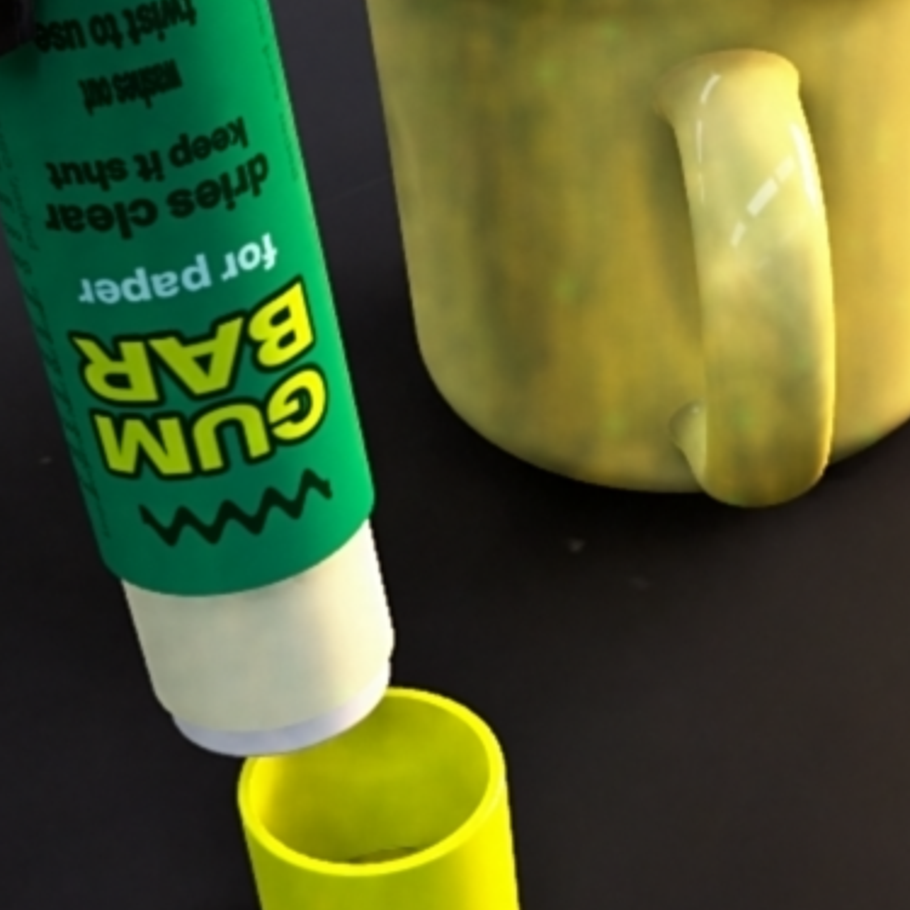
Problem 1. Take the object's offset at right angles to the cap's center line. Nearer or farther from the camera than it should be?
farther
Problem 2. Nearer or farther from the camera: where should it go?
nearer
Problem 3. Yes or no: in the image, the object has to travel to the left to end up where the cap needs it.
No
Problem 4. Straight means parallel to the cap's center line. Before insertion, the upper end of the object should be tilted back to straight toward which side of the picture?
Right
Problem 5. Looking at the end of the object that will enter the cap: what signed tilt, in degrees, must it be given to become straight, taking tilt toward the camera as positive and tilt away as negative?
-7°
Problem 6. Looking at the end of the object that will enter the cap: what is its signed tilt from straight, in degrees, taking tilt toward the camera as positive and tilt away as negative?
7°
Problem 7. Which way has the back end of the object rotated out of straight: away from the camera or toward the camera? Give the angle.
Away from the camera, 7°
